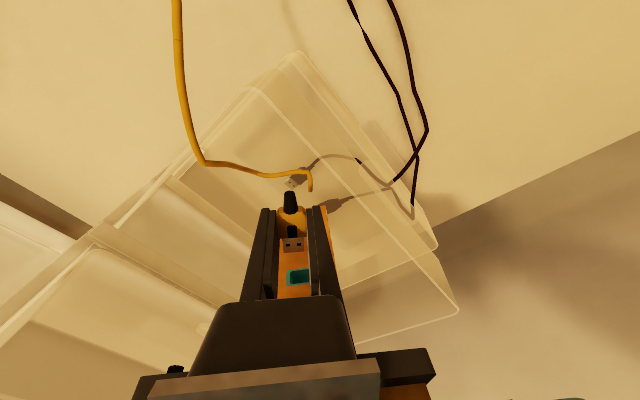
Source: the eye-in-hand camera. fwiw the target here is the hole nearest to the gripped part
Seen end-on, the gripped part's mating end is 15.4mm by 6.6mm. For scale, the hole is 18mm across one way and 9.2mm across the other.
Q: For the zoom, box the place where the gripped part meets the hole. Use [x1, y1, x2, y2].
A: [220, 170, 370, 320]
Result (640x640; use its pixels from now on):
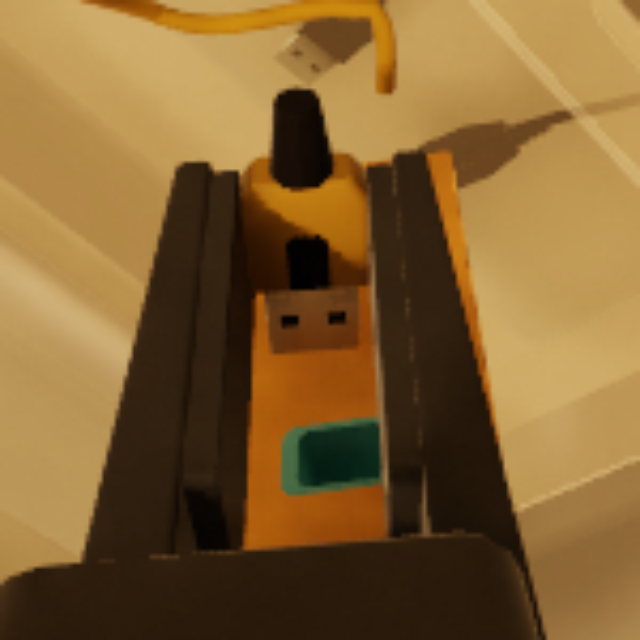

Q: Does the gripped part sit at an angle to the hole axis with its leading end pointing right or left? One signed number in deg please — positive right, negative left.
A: -6

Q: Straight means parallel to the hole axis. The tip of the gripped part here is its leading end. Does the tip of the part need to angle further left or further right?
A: Further right

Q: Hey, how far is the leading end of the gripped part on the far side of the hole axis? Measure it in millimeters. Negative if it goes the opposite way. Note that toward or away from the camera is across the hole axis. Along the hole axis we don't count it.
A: 7.1

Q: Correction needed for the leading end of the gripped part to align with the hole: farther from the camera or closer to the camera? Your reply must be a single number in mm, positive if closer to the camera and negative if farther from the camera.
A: 7.1

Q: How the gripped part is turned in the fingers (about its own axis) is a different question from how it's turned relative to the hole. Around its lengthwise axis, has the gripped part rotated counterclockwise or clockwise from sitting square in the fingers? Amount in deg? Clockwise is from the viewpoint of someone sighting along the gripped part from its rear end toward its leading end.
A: Counterclockwise, 1°

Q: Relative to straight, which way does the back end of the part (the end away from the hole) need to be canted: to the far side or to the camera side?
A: Far side

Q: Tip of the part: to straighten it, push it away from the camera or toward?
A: Toward

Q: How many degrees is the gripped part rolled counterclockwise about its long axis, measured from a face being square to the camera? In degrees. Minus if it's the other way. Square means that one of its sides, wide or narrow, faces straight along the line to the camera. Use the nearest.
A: -2

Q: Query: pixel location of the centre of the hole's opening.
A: (361, 451)

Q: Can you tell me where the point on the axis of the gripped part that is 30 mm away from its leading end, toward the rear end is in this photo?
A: (301, 163)

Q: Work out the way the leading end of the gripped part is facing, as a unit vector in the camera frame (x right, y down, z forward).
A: [-0.01, 0.81, 0.59]

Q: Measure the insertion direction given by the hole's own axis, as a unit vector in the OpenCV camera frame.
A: [0.11, 0.81, 0.58]

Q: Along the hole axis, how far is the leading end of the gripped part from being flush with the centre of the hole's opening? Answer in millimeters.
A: 16.2 mm

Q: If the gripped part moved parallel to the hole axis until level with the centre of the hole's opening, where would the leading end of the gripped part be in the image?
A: (334, 417)

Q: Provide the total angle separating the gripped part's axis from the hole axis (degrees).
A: 7°
